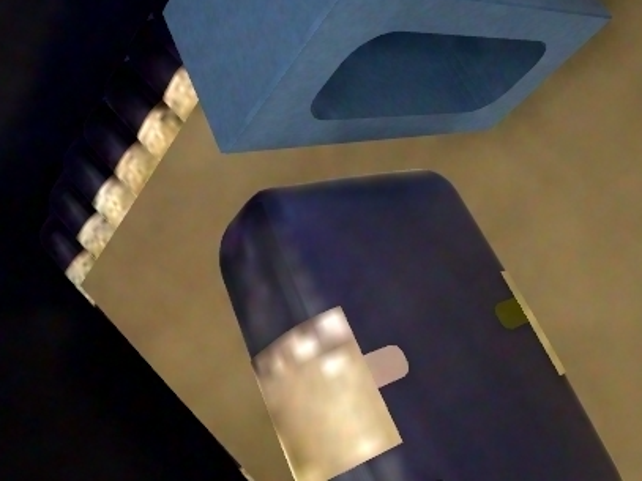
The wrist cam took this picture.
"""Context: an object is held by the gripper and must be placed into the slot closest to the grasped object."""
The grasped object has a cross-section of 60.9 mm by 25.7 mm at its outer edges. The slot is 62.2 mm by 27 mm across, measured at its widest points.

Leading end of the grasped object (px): (333, 190)
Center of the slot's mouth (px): (439, 78)
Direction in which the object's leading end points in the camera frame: [-0.44, -0.79, 0.44]
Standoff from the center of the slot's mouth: 0.0065 m
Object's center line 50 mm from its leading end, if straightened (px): (439, 408)
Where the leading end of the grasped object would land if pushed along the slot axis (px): (321, 166)
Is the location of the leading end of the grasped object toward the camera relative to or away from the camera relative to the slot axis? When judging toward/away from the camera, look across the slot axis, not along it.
Away
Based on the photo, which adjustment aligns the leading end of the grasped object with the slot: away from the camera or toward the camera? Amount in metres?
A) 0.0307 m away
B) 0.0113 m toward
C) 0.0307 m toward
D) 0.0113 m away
B
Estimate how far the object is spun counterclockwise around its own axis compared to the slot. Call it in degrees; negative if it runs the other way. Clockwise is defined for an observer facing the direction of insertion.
-1
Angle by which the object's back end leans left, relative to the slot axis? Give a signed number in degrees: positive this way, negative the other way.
0
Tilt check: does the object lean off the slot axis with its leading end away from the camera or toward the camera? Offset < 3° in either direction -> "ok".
ok
